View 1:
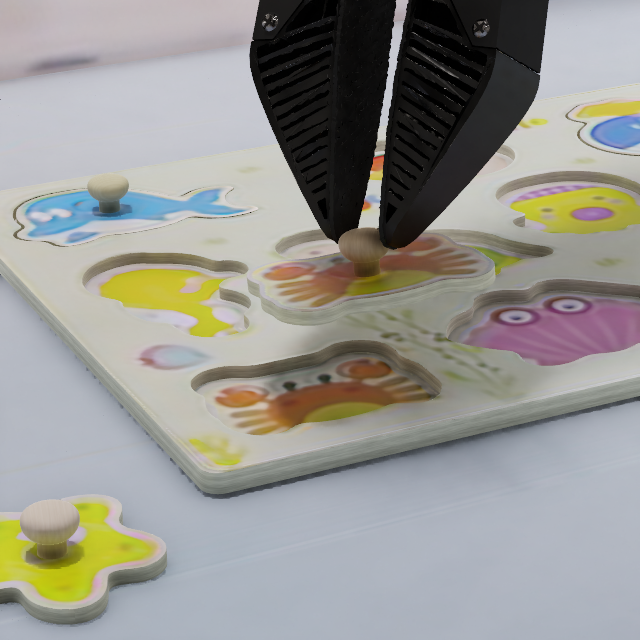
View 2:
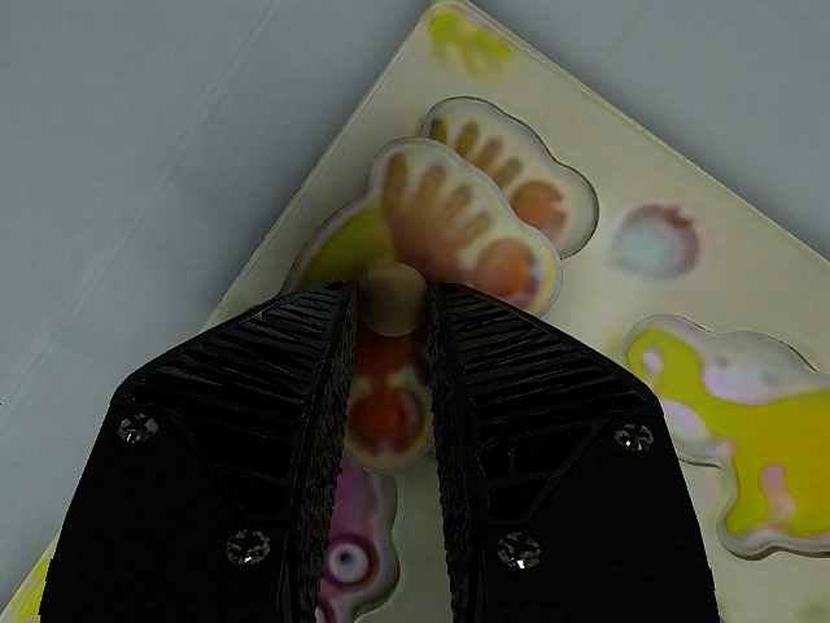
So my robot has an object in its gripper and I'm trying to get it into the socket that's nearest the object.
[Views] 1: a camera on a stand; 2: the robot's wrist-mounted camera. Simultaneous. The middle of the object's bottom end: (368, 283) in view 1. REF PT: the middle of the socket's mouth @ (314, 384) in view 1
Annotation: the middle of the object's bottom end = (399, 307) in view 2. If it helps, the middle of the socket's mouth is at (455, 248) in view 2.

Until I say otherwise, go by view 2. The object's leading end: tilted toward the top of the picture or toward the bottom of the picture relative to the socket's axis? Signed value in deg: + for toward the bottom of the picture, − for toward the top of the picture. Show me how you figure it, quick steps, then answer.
Leading end at (399, 307)
10 mm back along its center line: (399, 311)
If it were straight, that would be at (394, 310)
The difference has a component of 0.6 px toward the bottom of the picture
At about 5.53 px/mm, that's 0.6 / 5.53 = 0.1 mm
Its back end leans asin(0.1 / 10) = 1° that way, so its leading end points toward the top of the picture
Answer: -1
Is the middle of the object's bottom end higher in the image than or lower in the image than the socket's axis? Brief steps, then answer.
Leading end at (399, 307), socket at (455, 248)
Gap along the axis ≈ 25.7 mm
Pushed straight in, it lands at (408, 300)
Its miss has a component of 52.2 px toward the bottom of the picture
Scale that way ≈ 4.57 px/mm
Offset = 52.2 / 4.57 = 11.4 mm
Answer: Lower
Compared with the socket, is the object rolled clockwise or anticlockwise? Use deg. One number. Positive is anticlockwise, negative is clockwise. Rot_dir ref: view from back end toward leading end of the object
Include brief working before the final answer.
Across its leading end, its midline runs from (299, 423) to (500, 189)
Matched to the socket, that would run from (305, 428) to (494, 184)
So it's rolled about 3° clockwise
Answer: -3
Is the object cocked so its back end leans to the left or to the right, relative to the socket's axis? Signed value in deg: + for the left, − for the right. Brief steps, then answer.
Leading end at (399, 307)
10 mm back along its center line: (399, 311)
If it were straight, that would be at (394, 310)
The difference has a component of 4.8 px to the right
At about 5.52 px/mm, that's 4.8 / 5.52 = 0.9 mm
Its back end leans asin(0.9 / 10) = 5° that way, so its leading end points to the left
Answer: -5
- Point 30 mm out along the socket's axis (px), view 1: (310, 276)
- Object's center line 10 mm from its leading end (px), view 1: (365, 246)
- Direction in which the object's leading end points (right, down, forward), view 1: [0.10, 0.94, 0.33]
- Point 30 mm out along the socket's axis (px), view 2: (453, 247)
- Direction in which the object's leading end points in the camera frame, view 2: [-0.03, -0.08, 1.00]
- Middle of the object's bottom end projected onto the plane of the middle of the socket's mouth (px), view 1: (370, 375)
